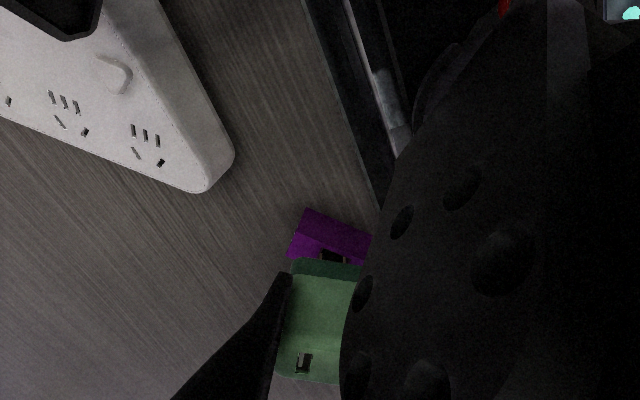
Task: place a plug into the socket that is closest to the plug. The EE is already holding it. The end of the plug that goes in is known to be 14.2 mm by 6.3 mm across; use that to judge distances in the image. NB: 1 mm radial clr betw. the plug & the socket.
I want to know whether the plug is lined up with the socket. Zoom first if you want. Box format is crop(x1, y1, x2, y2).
crop(270, 210, 400, 340)
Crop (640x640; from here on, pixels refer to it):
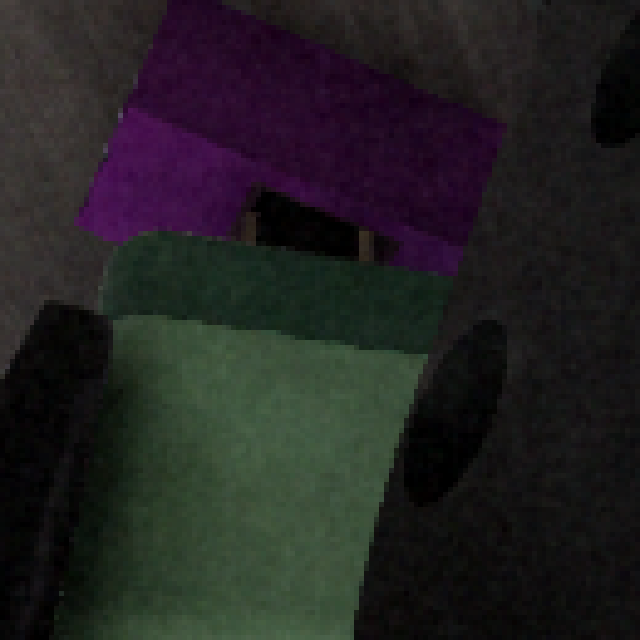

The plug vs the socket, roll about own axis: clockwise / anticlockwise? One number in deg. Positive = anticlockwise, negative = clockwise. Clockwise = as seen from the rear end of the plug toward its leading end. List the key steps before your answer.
Across its leading end, its midline runs from (241, 228) to (366, 248)
Matched to the socket, that would run from (244, 218) to (362, 259)
So it's rolled about 13° anticlockwise
So: 13

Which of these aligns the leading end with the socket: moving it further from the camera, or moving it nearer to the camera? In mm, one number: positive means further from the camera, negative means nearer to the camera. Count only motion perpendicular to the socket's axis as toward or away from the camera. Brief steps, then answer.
Leading end at (303, 238), socket at (313, 239)
Gap along the axis ≈ 6.8 mm
Pushed straight in, it lands at (312, 200)
Its miss has a component of 37.7 px nearer to the camera
Scale that way ≈ 6.59 px/mm
Offset = 37.7 / 6.59 = 5.7 mm
So: 5.7

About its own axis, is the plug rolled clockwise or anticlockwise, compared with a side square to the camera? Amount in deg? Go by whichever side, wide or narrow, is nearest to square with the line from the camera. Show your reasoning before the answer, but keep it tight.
Across its leading end, its midline runs from (241, 228) to (366, 248)
Square to the camera, that would run from (240, 235) to (367, 241)
So it's rolled about 8° clockwise
So: Clockwise, 8°

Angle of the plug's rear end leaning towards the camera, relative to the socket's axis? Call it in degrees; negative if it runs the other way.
2

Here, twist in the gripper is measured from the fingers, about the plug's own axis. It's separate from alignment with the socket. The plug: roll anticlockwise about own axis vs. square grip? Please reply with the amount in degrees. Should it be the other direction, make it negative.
12

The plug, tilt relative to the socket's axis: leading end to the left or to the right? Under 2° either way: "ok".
Left

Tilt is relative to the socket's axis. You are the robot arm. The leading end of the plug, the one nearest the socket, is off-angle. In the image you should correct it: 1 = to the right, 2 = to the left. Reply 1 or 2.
1
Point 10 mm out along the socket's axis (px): (301, 298)
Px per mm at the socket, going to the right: 8.5
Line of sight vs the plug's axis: 40°
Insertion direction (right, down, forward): [0.18, -0.49, 0.86]
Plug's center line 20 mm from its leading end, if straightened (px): (275, 370)
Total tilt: 7°
